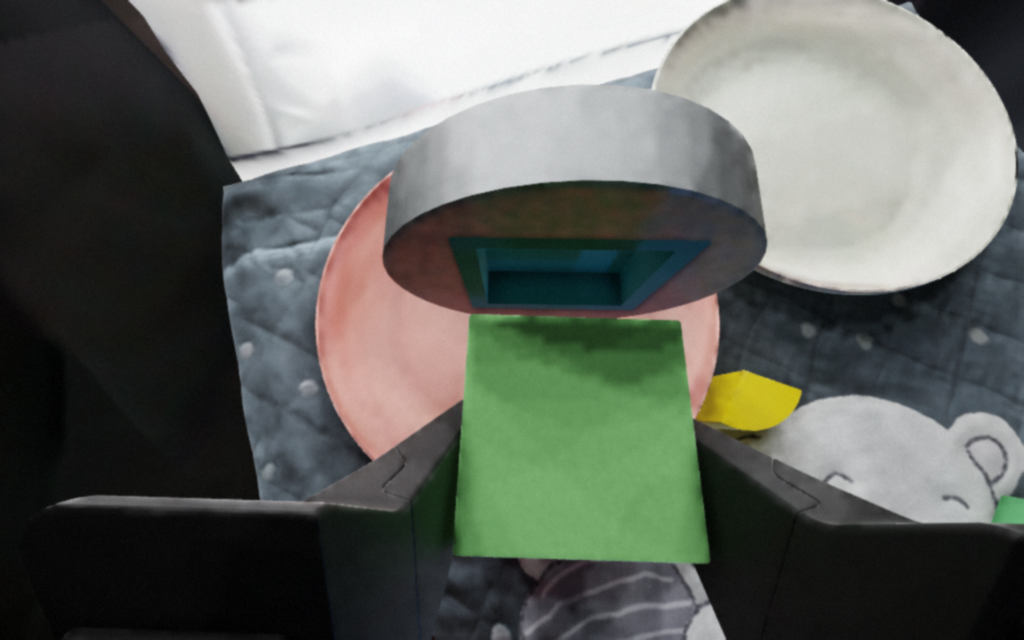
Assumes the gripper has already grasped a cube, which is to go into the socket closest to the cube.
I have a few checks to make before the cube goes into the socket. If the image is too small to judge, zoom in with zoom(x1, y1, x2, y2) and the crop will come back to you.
zoom(370, 150, 830, 610)
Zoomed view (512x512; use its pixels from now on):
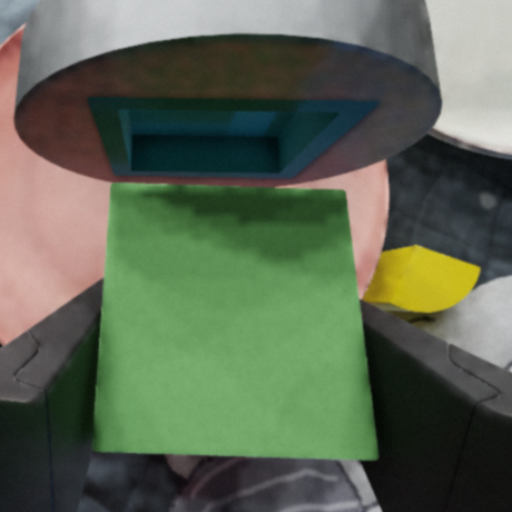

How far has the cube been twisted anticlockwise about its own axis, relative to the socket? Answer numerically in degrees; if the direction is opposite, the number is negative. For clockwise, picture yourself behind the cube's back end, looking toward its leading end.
0

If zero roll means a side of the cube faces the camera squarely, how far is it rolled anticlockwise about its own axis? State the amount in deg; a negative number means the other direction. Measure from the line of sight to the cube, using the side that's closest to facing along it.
-8

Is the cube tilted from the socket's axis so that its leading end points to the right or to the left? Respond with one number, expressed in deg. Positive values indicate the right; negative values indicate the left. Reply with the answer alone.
0

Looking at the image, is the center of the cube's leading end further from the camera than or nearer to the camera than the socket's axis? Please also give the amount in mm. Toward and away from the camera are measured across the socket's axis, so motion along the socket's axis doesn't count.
4 mm nearer

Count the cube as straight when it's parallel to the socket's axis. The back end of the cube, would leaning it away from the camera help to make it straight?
Yes
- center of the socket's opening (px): (214, 147)
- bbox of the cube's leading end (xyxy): [110, 181, 347, 241]
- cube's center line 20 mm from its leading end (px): (214, 295)
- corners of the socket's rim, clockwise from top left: (117, 109), (340, 112), (279, 173), (130, 170)
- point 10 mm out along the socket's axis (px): (215, 181)
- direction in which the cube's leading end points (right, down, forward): [0.03, -0.94, 0.34]
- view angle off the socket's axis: 71°
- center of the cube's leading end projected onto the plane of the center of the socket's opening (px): (212, 142)
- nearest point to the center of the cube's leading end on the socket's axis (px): (216, 220)
